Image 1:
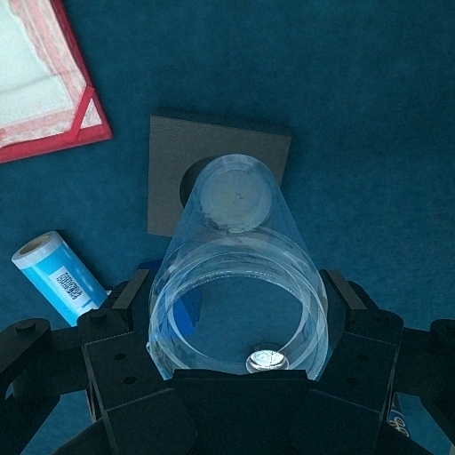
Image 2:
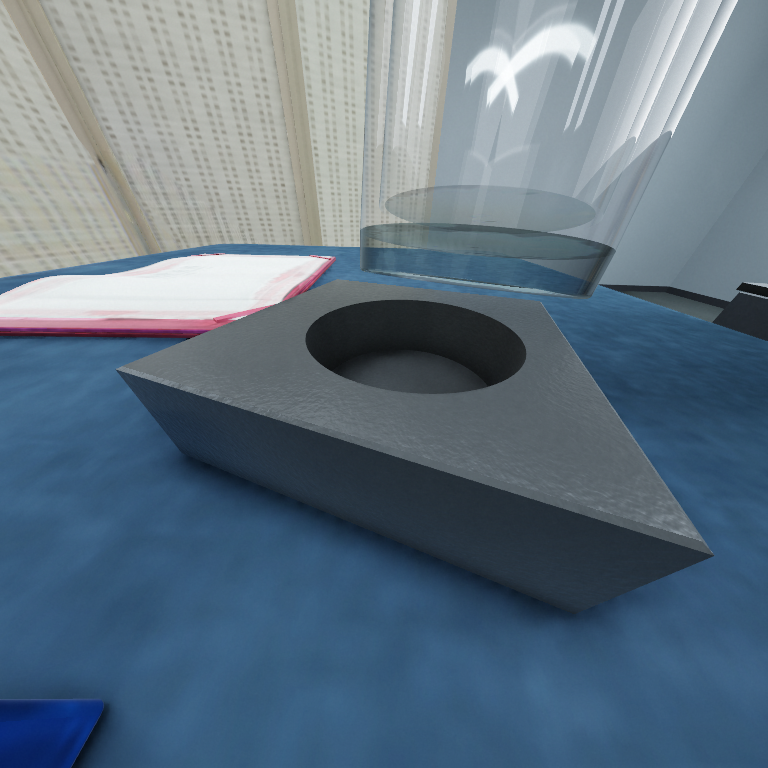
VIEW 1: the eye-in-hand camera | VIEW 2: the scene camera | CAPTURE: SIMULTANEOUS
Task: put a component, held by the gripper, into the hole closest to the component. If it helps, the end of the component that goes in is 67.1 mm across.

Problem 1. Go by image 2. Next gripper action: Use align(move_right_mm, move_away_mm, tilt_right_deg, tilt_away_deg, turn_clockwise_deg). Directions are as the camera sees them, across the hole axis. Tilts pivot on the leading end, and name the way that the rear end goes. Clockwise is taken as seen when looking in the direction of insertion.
align(-13.8, -8.6, -3, -10, 0)
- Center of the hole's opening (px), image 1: [220, 194]
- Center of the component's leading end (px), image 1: [235, 193]
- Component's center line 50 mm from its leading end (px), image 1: [236, 213]
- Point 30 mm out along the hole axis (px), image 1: [217, 211]
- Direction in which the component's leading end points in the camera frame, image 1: [0.01, -0.35, 0.94]
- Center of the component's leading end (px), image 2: [462, 282]
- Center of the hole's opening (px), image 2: [412, 329]
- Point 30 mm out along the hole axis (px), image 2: [423, 221]
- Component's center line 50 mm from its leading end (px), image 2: [521, 38]
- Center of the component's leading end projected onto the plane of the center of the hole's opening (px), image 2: [453, 324]
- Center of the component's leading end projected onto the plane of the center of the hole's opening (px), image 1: [236, 186]
